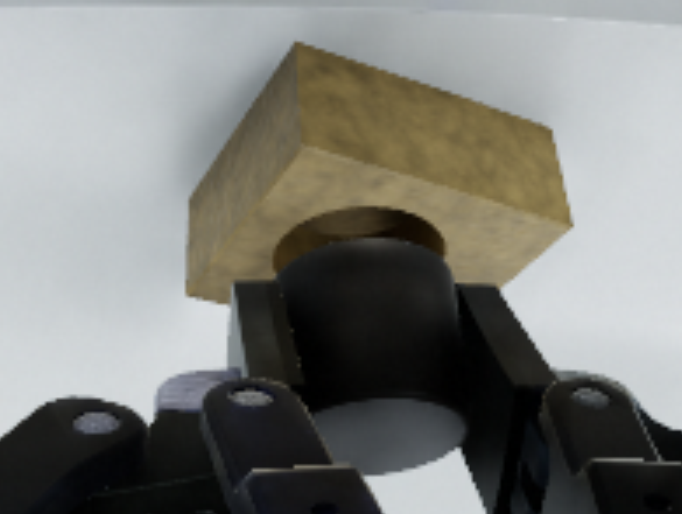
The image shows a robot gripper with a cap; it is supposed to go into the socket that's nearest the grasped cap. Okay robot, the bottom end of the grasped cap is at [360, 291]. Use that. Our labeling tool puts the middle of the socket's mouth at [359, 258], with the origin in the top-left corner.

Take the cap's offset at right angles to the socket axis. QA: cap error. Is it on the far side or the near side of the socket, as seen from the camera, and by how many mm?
Near side, 14 mm
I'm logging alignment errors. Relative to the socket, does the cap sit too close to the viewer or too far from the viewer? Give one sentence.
It sits too close to the viewer.
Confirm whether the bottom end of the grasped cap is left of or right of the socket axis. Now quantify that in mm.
0 mm
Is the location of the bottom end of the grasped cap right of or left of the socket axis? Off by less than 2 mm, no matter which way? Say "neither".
neither
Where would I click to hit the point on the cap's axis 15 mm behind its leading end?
[368, 373]
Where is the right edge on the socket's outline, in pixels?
[447, 252]
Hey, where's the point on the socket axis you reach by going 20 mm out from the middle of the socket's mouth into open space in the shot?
[366, 357]
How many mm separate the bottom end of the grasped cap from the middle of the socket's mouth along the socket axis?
15 mm
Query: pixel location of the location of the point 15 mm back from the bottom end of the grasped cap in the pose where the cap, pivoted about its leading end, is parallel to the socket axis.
[366, 374]
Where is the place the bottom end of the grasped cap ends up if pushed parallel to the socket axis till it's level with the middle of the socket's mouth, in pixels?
[354, 212]
